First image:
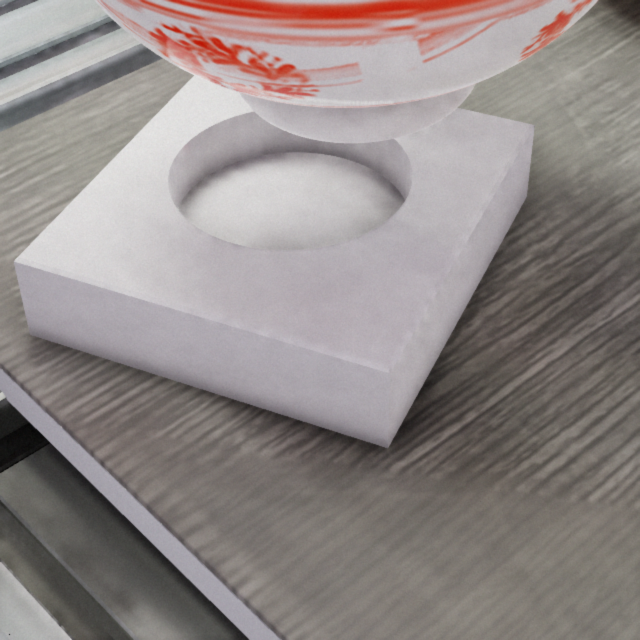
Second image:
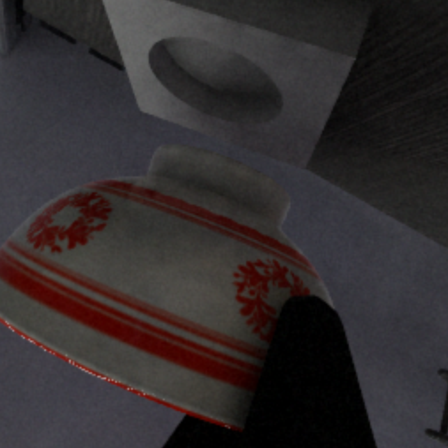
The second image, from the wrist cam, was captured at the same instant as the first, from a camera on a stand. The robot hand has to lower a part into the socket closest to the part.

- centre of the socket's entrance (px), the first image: (290, 173)
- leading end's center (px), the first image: (355, 68)
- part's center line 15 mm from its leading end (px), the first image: (353, 3)
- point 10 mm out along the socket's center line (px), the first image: (288, 135)
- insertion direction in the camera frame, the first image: [0.02, 0.74, 0.67]
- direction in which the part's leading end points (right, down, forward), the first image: [0.04, 0.68, 0.73]
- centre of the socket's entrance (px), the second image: (213, 84)
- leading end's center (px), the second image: (223, 174)
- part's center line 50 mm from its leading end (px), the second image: (166, 318)
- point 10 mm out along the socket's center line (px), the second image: (203, 107)
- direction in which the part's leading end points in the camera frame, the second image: [0.37, -0.89, 0.28]
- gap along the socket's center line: 3.1 cm
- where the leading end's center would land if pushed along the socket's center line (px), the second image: (254, 100)
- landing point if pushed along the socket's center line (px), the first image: (355, 194)
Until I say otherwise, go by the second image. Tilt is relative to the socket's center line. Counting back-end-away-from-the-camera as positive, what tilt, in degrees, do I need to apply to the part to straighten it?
-5 degrees
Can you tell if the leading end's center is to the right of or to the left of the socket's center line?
right
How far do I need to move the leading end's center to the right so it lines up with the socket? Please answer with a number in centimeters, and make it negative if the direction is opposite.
-1.6
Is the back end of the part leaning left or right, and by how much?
Right, 2°
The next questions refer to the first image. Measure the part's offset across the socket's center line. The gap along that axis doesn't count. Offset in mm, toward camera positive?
8 mm
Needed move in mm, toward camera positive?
-8 mm
